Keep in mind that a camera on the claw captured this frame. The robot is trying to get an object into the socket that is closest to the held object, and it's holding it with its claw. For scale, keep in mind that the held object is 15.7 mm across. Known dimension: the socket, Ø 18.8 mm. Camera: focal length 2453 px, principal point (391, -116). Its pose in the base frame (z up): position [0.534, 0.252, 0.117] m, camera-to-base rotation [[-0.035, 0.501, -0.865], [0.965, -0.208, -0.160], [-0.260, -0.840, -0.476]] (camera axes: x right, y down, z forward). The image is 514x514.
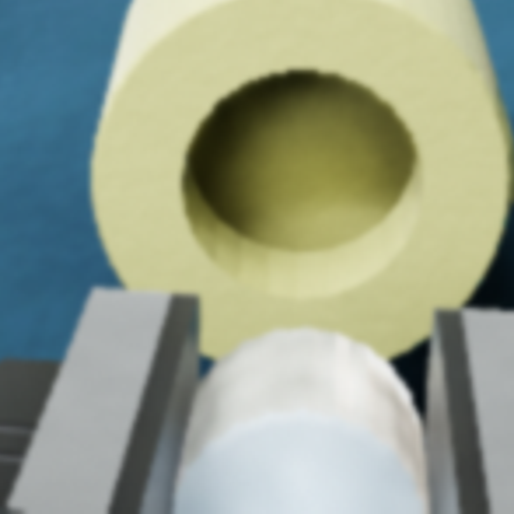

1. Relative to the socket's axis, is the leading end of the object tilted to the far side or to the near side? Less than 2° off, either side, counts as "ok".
far side

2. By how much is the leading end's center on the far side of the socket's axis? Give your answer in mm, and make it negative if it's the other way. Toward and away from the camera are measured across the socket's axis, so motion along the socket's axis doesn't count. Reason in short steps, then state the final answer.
Leading end at (301, 444), socket at (302, 185)
Gap along the axis ≈ 34.0 mm
Pushed straight in, it lands at (301, 251)
Its miss has a component of 65.3 px to the far side
Scale that way ≈ 12.02 px/mm
Offset = 65.3 / 12.02 = 5.4 mm
Answer: +5.4

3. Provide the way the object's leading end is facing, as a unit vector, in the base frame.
[-0.91, -0.16, -0.38]

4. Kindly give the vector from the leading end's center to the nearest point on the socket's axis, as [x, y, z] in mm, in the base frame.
[-1.6, 1.4, 5.0]

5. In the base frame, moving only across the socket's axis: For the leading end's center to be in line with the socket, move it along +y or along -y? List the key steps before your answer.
Move right ≈ 0.0 mm, along [-0.07, 0.96, -0.28]
Move to the far side ≈ -5.4 mm, along [0.29, -0.25, -0.92]
y: 0.0 × 0.96 + -5.4 × -0.25 = 1.4 mm
Answer: +y

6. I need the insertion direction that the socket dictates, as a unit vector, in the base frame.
[-0.95, -0.14, -0.26]

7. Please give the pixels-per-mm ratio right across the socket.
12.8

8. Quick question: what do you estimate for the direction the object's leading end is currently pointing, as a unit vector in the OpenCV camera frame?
[-0.02, -0.11, 0.99]
